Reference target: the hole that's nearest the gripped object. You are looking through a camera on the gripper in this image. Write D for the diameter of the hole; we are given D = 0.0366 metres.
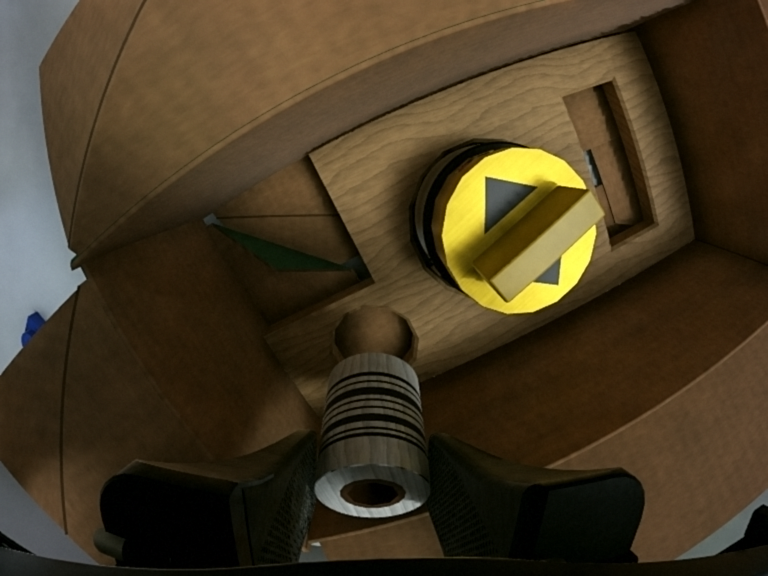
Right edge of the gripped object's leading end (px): [418, 386]
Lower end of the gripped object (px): [373, 386]
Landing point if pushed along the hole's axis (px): [373, 351]
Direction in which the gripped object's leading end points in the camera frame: [-0.02, -0.50, 0.87]
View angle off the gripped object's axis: 45.2°
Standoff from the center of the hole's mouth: 28 mm
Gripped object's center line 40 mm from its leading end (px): [372, 477]
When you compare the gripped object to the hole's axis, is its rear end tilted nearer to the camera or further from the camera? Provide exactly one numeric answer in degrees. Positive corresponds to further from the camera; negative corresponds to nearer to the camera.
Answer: 11.4
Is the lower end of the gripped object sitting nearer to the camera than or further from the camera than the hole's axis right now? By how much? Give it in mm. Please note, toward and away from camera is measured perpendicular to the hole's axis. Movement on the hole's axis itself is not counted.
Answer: Further, 2 mm
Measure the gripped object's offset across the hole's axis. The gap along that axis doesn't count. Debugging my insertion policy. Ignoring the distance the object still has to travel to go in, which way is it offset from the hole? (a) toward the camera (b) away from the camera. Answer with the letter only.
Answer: b
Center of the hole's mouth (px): [373, 346]
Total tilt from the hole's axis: 11.4°
